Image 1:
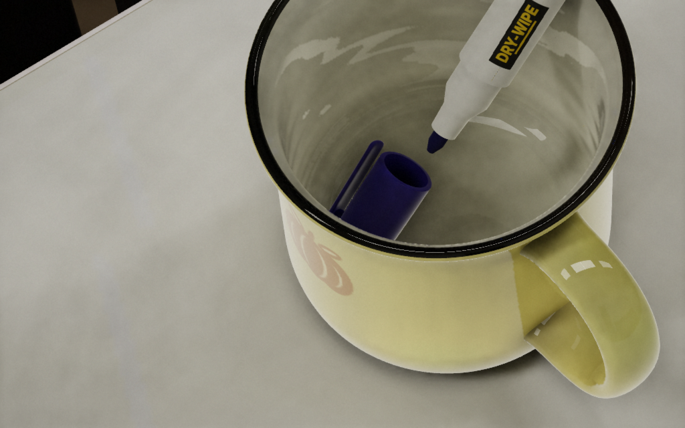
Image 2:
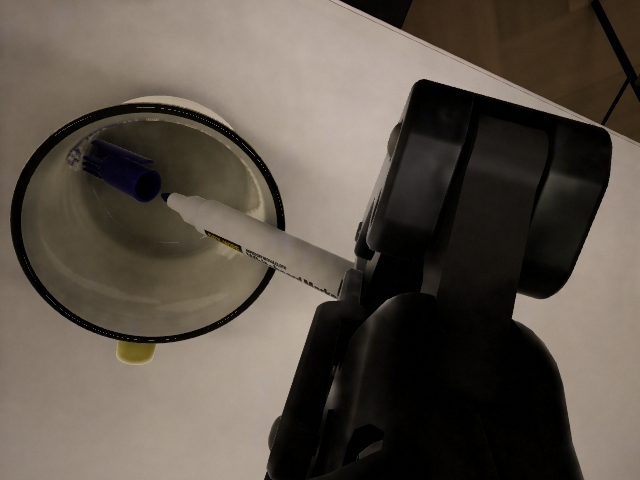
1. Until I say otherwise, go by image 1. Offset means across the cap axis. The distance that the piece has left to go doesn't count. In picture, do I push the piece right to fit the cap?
No
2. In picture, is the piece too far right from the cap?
Yes
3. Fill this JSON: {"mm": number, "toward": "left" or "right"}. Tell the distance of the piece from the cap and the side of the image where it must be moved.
{"mm": 2.4, "toward": "left"}
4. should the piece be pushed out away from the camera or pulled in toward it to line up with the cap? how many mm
pulled in toward the camera, 1.1 mm
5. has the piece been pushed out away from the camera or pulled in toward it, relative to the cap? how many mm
pushed out away from the camera, 1.1 mm
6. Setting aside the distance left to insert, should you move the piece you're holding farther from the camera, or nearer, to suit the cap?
Nearer
